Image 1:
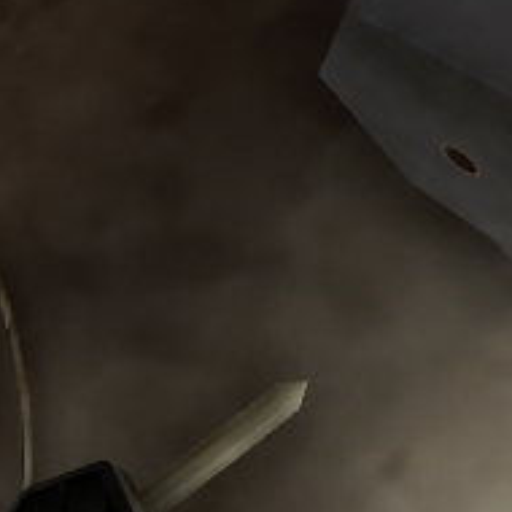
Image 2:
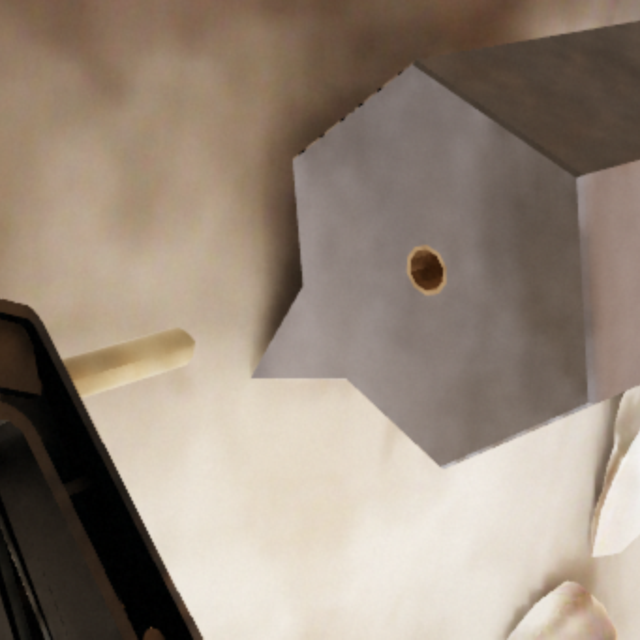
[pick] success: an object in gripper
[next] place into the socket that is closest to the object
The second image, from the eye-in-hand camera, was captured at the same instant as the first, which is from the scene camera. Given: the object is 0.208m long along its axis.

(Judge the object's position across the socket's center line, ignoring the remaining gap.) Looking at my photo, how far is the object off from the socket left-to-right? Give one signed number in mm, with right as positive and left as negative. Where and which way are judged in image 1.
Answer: +2.6 mm
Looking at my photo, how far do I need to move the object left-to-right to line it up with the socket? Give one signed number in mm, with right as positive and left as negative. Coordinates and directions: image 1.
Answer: -2.6 mm
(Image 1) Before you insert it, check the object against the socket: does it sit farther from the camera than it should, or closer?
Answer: Farther
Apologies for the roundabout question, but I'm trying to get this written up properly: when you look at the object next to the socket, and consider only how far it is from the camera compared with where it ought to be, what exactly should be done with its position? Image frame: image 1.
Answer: Move it closer to the camera
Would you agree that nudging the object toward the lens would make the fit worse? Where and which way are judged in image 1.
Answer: No
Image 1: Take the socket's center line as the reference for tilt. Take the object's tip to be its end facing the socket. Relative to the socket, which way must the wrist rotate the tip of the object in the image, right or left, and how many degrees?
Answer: Left, 9 degrees
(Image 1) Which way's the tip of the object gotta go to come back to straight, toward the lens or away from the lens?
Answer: Toward
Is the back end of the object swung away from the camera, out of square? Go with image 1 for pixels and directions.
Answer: No
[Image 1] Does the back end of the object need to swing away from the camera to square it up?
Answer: Yes
